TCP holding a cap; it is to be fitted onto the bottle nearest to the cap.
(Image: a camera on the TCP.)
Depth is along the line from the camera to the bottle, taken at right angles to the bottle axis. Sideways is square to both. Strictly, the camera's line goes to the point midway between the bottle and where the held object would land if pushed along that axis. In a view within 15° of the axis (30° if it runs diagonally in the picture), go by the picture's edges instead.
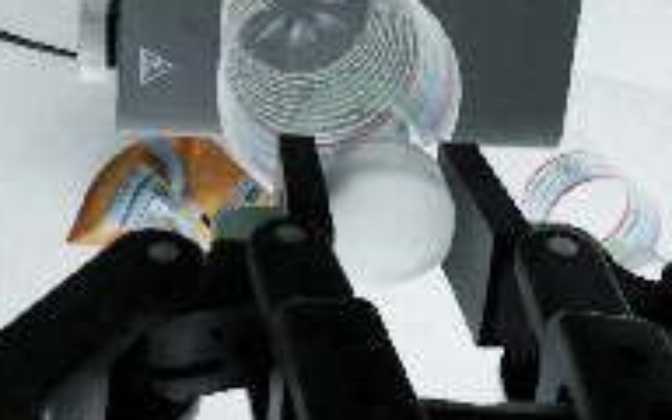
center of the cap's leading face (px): (375, 197)
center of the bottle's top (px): (358, 143)
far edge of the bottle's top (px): (379, 199)
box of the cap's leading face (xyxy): [305, 136, 446, 254]
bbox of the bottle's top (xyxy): [293, 81, 422, 203]
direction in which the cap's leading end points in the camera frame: [0.01, -0.40, 0.92]
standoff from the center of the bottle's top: 20.4 mm
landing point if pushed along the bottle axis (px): (360, 158)

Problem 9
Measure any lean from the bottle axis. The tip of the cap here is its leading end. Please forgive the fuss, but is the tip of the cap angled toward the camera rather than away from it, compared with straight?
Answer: Yes

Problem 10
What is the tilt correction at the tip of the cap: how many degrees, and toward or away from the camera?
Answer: 9.1° away from the camera

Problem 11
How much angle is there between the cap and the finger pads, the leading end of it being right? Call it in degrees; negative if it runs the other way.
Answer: -0.2

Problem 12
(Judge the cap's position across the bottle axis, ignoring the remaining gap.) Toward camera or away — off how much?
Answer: 3.5 mm away from the camera.

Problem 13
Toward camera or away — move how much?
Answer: 3.5 mm toward the camera.
